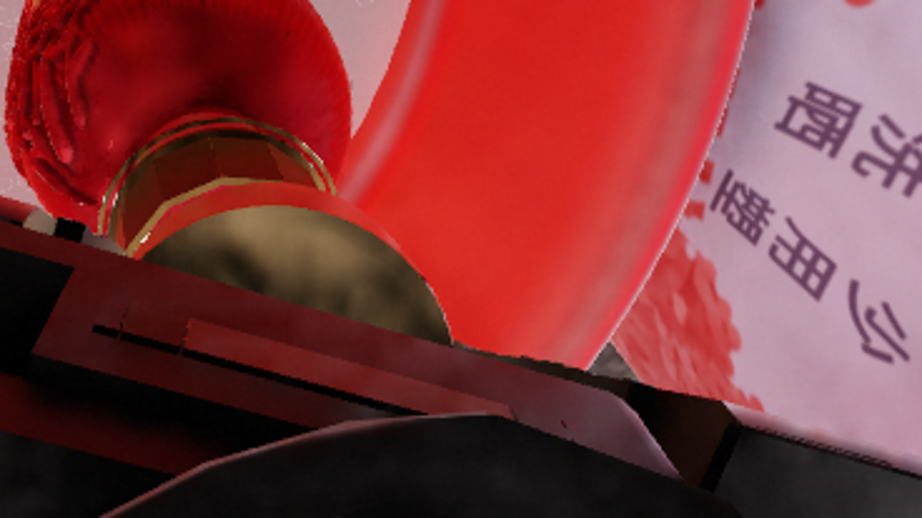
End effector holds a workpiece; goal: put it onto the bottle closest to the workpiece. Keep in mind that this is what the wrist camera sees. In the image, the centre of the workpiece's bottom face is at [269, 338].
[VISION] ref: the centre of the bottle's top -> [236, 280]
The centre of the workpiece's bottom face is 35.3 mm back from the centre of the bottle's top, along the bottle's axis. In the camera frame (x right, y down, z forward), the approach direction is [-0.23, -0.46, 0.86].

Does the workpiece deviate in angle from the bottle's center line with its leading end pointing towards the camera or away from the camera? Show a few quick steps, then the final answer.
Leading end at [269, 338]
10 mm back along its center line: [271, 359]
If it were straight, that would be at [282, 377]
The difference has a component of 18.4 px towards the camera
At about 5.69 px/mm, that's 18.4 / 5.69 = 3.2 mm
Its tail end leans asin(3.2 / 10) = 19° that way, so its leading end points away from the camera
So: Away

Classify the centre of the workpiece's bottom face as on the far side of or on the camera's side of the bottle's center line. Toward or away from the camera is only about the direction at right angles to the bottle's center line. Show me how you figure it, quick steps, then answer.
Leading end at [269, 338], bottle at [236, 280]
Gap along the axis ≈ 35.3 mm
Pushed straight on, it lands at [233, 227]
Its miss has a component of 50.9 px towards the camera
Scale that way ≈ 4.79 px/mm
Offset = 50.9 / 4.79 = 10.6 mm
So: Camera's side

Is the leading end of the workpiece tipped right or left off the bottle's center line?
Right
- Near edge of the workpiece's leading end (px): [226, 186]
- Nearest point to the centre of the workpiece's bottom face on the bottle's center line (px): [272, 396]
